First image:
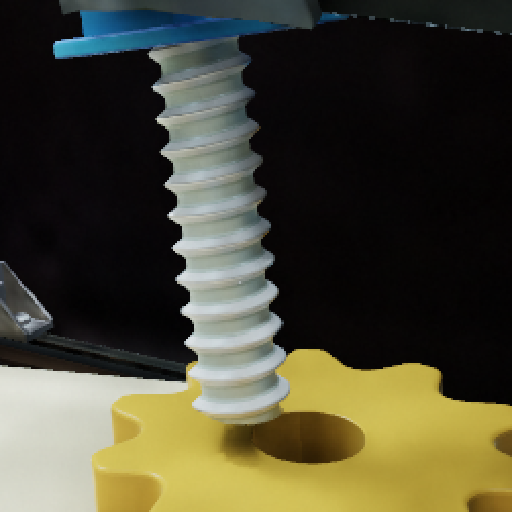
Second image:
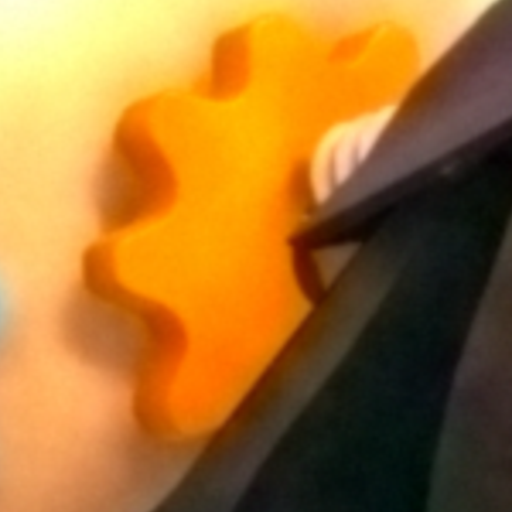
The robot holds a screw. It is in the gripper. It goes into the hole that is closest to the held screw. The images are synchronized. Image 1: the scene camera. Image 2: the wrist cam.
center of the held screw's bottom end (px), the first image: (237, 412)
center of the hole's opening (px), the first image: (307, 435)
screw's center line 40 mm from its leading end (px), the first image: (198, 93)
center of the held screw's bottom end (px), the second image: (346, 175)
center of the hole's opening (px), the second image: (348, 257)
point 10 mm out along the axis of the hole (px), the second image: (398, 249)
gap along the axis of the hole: 3.7 mm
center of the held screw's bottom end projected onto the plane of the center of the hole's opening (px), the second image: (329, 180)
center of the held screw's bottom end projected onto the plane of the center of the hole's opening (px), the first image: (239, 440)
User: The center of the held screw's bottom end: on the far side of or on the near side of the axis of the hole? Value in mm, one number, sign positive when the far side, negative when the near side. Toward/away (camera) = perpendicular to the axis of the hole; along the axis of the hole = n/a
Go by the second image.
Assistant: -0.4
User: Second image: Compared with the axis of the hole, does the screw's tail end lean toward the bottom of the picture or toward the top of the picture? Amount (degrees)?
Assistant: up, 2.8°
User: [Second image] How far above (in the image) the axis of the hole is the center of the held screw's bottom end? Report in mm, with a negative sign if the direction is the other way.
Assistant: 8.4
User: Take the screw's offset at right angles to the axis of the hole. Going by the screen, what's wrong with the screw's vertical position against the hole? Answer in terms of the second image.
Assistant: It's high
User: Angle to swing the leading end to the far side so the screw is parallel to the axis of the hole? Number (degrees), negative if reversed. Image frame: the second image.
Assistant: 7.0
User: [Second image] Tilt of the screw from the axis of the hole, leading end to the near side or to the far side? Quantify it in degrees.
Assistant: near side, 7.0°
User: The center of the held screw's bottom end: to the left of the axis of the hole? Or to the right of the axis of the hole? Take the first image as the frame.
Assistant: left
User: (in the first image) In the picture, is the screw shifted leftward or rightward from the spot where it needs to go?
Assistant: It's shifted leftward.
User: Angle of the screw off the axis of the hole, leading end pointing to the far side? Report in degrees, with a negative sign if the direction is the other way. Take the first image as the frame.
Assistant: -6.7
